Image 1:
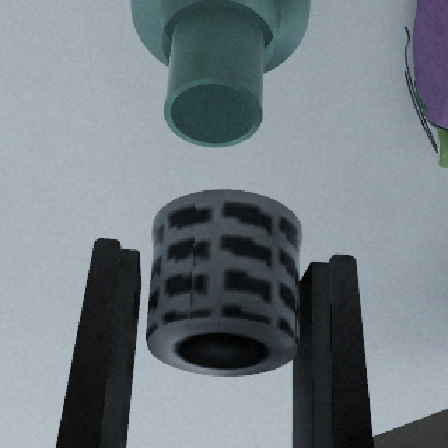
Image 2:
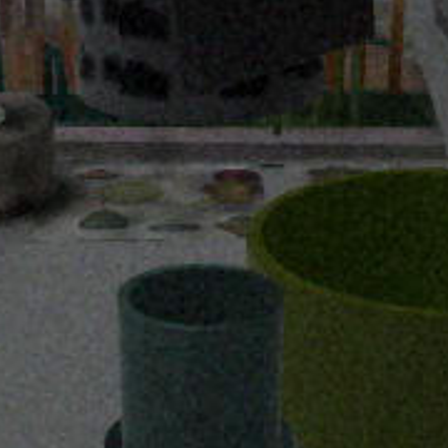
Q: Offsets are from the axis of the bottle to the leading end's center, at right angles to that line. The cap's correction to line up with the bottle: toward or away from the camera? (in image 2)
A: Away
